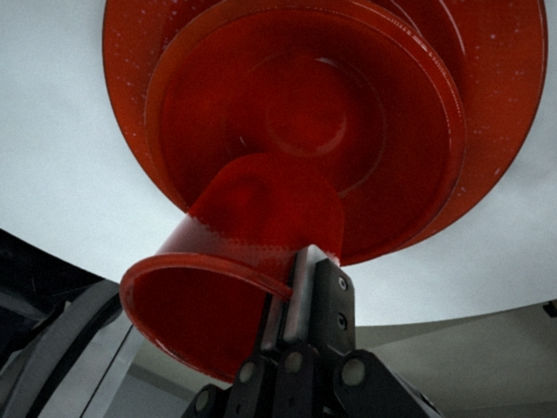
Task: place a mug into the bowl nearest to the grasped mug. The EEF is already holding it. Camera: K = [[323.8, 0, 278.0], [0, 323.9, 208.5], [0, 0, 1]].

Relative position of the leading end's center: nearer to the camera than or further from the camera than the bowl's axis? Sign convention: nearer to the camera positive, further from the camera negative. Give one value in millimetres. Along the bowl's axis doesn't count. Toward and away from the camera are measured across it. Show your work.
Leading end at (276, 211), bowl at (290, 170)
Gap along the axis ≈ 5.1 mm
Pushed straight in, it lands at (277, 205)
Its miss has a component of 36.7 px further from the camera
Scale that way ≈ 1.36 px/mm
Offset = 36.7 / 1.36 = 27.0 mm
Final answer: -27.0
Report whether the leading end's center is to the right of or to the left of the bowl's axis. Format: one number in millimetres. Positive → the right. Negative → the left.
-1.4
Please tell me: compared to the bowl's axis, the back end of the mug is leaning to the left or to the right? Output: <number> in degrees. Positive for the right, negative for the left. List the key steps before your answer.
Leading end at (276, 211)
50 mm back along its center line: (249, 277)
If it were straight, that would be at (255, 281)
The difference has a component of 7.4 px to the left
At about 2.12 px/mm, that's 7.4 / 2.12 = 3.5 mm
Its back end leans asin(3.5 / 50) = 4° that way, so its leading end points to the right
Final answer: -4
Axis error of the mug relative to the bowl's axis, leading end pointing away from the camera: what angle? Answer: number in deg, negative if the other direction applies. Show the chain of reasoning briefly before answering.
If it were straight, the mug would be seen about 44° from end-on
It's seen about 43° from end-on
Its back end leans 44 - 43 = 1° nearer to the camera, so its leading end points further from the camera
Final answer: 1
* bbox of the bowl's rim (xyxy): [156, 11, 445, 261]
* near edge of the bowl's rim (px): (336, 13)
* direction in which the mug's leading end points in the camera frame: [0.25, -0.62, 0.74]
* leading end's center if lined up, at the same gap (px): (288, 176)
